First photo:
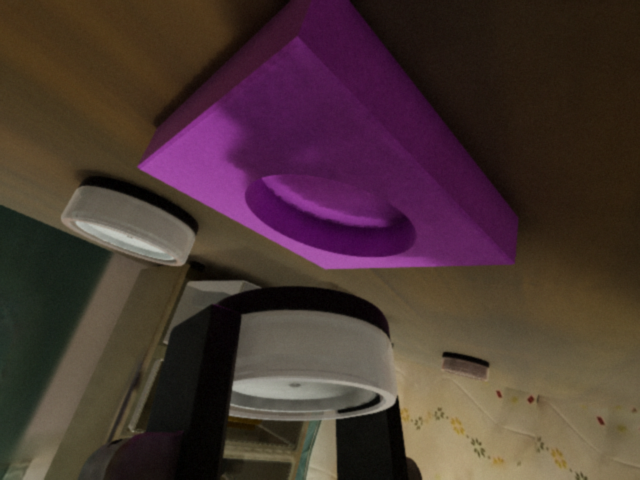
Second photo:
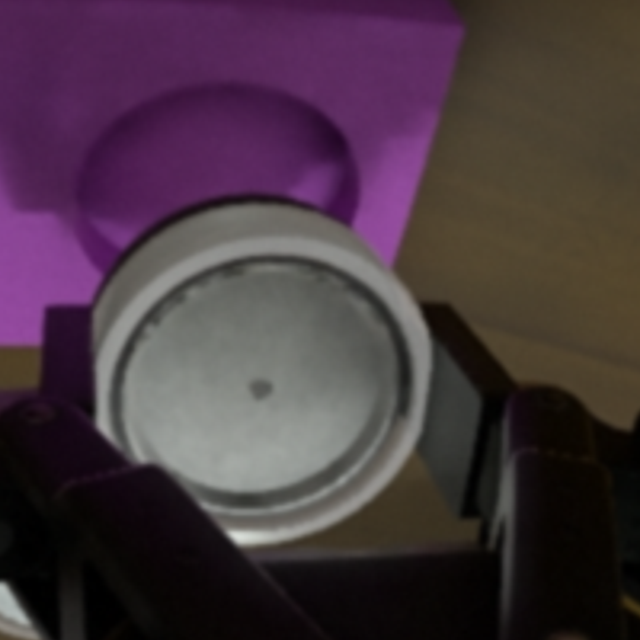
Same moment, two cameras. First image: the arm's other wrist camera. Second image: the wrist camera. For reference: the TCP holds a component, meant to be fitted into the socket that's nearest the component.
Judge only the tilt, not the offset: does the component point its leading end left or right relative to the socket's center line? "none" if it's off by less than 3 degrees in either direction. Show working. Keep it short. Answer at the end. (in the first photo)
Leading end at (297, 327)
20 mm back along its center line: (294, 393)
If it were straight, that would be at (278, 392)
The difference has a component of 15.5 px right
At about 3.35 px/mm, that's 15.5 / 3.35 = 4.6 mm
Its tail end leans asin(4.6 / 20) = 13° that way, so its leading end points left
So: left
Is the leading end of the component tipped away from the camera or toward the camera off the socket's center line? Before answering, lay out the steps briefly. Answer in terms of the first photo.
If it were straight, the component would be seen about 85° from end-on
It's seen about 68° from end-on
Its tail end leans 85 - 68 = 17° toward the camera, so its leading end points away from the camera
So: away
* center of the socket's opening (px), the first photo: (328, 223)
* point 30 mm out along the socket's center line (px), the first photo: (304, 306)
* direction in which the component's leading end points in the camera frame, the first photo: [0.00, -0.81, 0.58]
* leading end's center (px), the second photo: (242, 343)
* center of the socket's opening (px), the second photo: (216, 205)
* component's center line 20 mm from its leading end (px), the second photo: (262, 394)
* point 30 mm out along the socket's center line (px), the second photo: (233, 307)
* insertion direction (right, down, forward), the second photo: [-0.03, -0.76, 0.65]
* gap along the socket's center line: 36.9 mm
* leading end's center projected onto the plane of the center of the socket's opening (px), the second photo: (221, 215)
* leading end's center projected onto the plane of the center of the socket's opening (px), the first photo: (325, 226)
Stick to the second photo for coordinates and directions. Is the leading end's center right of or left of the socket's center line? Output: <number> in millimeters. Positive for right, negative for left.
0.6
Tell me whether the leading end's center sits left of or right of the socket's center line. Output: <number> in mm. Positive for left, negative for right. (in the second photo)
-0.6
